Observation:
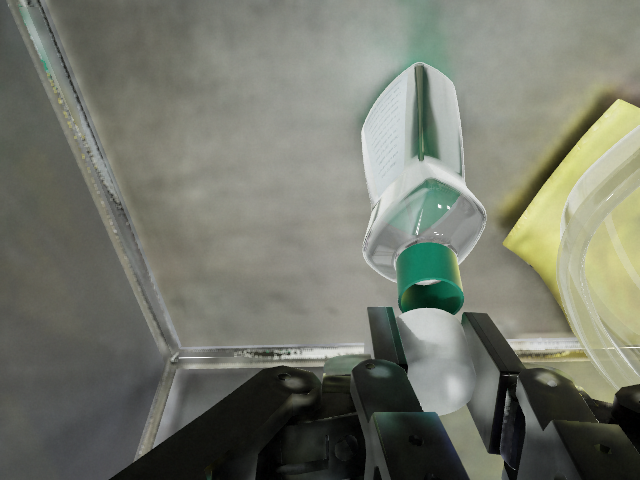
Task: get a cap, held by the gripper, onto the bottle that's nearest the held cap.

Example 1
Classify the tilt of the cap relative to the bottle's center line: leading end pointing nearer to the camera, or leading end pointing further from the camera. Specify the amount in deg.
5 deg further

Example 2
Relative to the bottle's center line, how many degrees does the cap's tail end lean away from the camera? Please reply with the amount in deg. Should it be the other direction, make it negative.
-5

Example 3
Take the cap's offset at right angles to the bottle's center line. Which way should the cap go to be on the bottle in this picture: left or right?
right

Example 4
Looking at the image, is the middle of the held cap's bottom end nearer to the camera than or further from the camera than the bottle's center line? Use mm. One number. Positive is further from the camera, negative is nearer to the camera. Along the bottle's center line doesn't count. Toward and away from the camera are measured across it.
-3.4

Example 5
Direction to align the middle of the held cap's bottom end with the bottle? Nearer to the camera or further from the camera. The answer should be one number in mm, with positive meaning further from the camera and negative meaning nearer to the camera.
3.4

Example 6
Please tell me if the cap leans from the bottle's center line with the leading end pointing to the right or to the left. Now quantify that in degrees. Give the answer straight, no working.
4 deg left

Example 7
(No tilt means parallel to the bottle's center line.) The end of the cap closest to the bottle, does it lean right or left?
It leans left.
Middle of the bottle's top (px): [430, 301]
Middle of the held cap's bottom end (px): [423, 338]
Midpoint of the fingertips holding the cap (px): [421, 347]
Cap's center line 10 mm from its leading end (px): [428, 364]
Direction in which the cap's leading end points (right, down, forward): [0.00, -0.57, 0.82]

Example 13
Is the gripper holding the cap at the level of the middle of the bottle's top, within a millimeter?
No
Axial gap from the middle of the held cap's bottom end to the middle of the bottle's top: 17.2 mm
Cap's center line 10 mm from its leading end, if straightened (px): [426, 366]
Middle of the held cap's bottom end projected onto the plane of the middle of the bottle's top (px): [418, 294]
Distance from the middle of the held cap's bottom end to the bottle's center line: 4.9 mm
